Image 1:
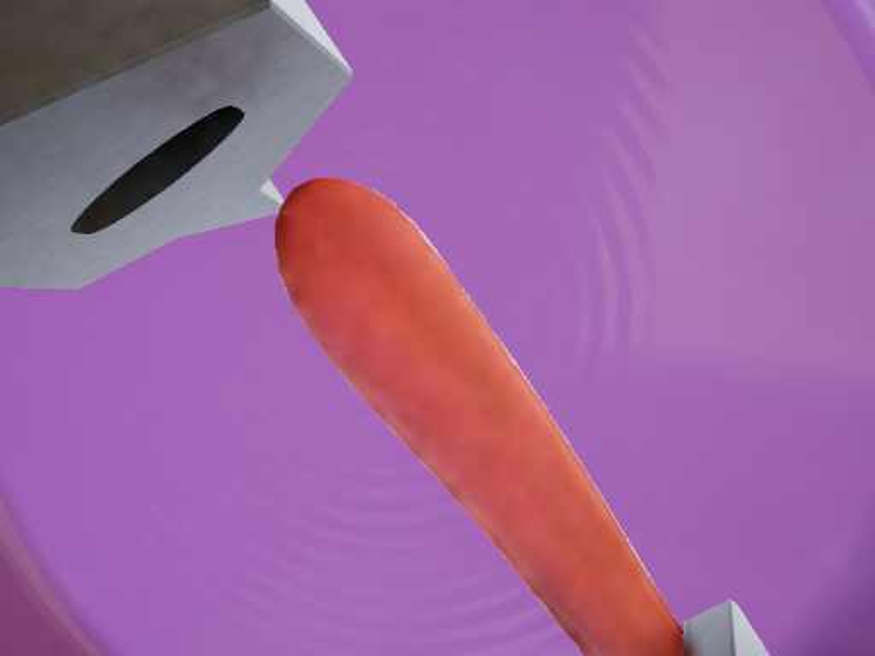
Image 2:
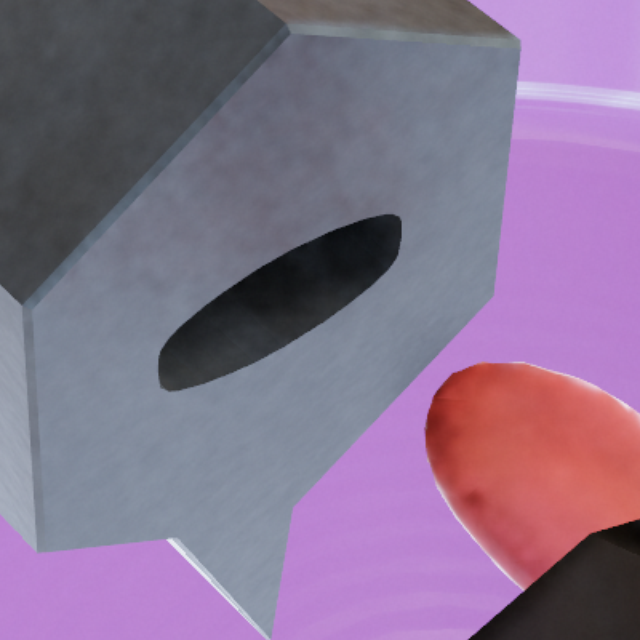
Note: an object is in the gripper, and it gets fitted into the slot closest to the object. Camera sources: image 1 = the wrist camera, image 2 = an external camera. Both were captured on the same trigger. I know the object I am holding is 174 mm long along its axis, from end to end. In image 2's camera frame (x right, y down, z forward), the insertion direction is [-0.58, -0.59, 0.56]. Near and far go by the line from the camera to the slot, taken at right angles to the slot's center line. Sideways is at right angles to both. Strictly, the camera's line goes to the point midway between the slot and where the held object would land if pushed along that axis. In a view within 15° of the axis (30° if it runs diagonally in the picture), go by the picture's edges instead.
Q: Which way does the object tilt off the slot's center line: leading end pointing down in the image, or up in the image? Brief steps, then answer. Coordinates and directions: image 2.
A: Leading end at [453, 375]
10 mm back along its center line: [535, 455]
If it were straight, that would be at [536, 447]
The difference has a component of 6.9 px down in the image
At about 12.64 px/mm, that's 6.9 / 12.64 = 0.5 mm
Its back end leans asin(0.5 / 10) = 3° that way, so its leading end points up in the image
Answer: up
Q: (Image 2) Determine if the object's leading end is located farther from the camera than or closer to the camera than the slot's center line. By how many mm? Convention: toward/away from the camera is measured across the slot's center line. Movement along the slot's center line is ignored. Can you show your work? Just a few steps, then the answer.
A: Image 2: leading end at [453, 375], slot at [282, 302]
Image 1: leading end at [296, 186], slot at [157, 172]
Let g be the gap along the axis, d the offset away from image 2's camera, and s the offset downward in image 2
s ≈ -4.6 mm
In image 2 it looks 14.4 mm out along the axis: 0.84 g + 0.54 d + 0.01 s = 14.4
In image 1 it looks 13.3 mm across the axis (right is positive): 0.8 d - 0.6 s = 13.3
Solving: g = 8.7 mm, d = 13.2 mm
Answer: 13.2 mm farther
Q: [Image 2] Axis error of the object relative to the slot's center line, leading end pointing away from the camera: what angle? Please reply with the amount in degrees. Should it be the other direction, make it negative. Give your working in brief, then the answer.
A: If it were straight, the object would be seen about 61° from end-on
It's seen about 65° from end-on
Its back end leans 65 - 61 = 4° farther from the camera, so its leading end points closer to the camera
Answer: -4
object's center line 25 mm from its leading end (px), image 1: [412, 352]
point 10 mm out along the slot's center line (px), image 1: [203, 242]
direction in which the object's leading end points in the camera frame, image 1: [-0.57, -0.82, -0.01]
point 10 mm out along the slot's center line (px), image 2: [363, 374]
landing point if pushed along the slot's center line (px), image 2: [384, 315]
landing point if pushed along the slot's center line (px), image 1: [258, 129]
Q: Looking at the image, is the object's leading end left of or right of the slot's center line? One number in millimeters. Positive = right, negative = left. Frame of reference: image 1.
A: 13.0
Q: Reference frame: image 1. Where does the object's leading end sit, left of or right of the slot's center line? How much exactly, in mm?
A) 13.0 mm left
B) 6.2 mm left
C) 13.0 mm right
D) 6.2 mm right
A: C
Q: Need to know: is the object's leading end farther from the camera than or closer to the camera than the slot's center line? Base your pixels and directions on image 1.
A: farther
